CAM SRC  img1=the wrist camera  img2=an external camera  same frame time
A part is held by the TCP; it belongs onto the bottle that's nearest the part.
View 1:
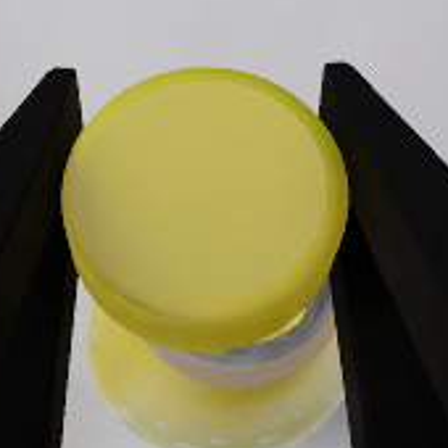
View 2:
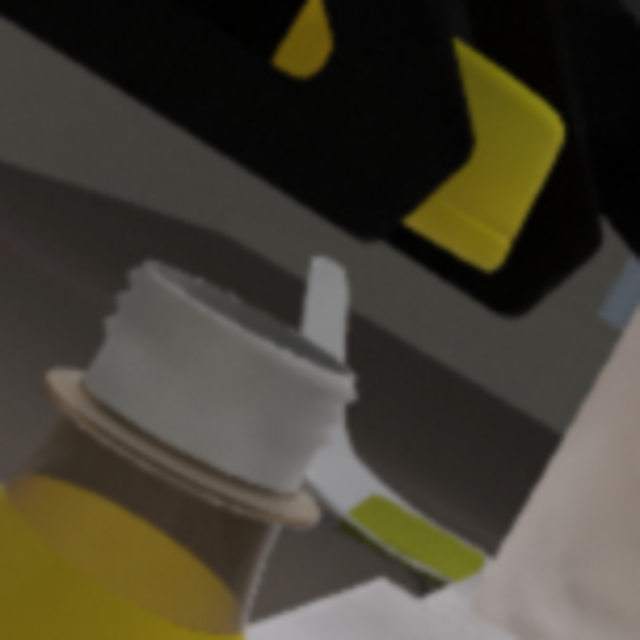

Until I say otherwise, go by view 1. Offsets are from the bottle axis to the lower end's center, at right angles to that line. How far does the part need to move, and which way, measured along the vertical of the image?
2.1 mm toward the bottom
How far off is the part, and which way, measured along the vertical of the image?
2.1 mm toward the top
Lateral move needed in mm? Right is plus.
5.5 mm
